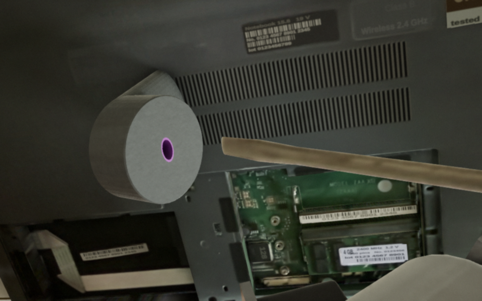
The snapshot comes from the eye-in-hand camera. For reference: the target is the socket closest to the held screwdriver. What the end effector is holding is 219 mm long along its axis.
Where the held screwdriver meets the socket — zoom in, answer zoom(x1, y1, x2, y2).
zoom(130, 90, 310, 270)
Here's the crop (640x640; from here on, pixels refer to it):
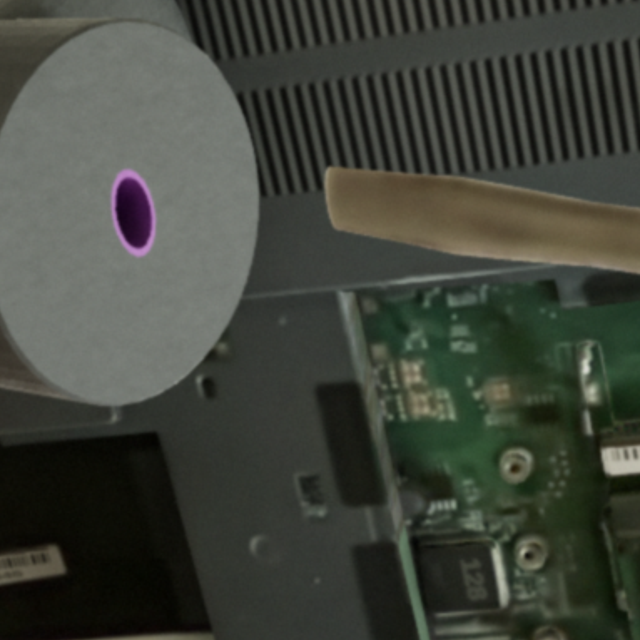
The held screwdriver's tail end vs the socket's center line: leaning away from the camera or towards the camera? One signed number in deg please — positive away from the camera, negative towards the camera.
4
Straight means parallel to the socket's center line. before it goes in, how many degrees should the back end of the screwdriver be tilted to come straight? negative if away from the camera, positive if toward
+4°
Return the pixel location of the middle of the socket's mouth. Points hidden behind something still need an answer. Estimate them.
x=133, y=213
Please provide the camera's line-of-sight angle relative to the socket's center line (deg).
45°
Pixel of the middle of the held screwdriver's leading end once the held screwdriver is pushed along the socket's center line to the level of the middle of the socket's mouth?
x=121, y=183
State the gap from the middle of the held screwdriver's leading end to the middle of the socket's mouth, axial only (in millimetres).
33.1 mm
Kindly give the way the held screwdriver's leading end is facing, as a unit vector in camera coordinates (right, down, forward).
[-0.84, -0.11, 0.53]
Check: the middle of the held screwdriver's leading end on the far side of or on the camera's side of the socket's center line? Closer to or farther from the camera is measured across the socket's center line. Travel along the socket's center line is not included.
camera's side
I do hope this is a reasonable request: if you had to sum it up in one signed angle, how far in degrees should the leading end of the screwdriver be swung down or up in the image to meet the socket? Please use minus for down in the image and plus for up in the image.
-3°
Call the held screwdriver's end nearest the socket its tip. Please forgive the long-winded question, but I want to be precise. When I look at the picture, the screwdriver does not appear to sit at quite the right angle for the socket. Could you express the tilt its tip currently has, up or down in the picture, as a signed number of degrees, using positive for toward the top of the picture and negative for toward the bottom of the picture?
+3°
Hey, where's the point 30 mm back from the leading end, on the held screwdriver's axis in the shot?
x=569, y=229
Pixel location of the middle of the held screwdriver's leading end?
x=330, y=198
